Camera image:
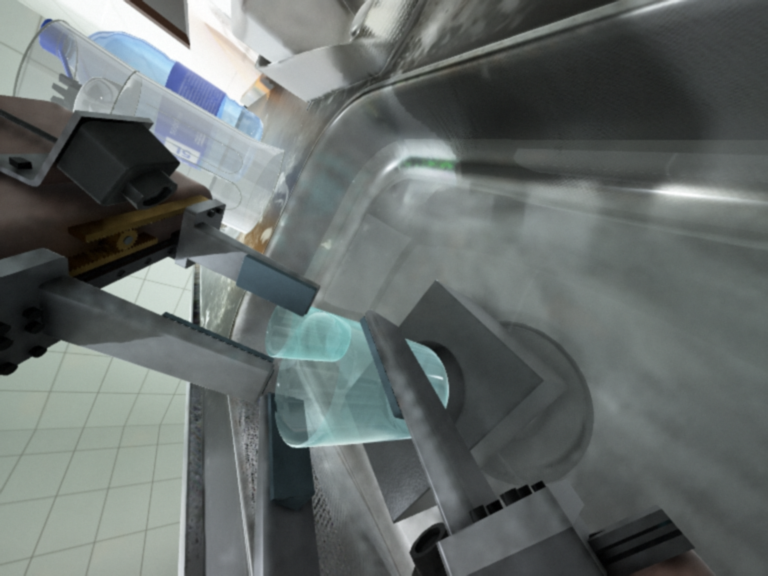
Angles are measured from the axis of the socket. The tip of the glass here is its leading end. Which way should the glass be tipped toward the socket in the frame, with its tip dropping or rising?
rising
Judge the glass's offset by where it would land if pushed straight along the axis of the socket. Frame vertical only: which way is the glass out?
Toward the bottom
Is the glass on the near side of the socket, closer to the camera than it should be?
No
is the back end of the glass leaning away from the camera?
yes
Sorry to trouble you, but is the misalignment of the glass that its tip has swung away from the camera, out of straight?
No
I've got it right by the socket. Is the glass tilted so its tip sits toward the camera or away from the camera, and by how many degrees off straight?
Tip toward the camera, 2.4°
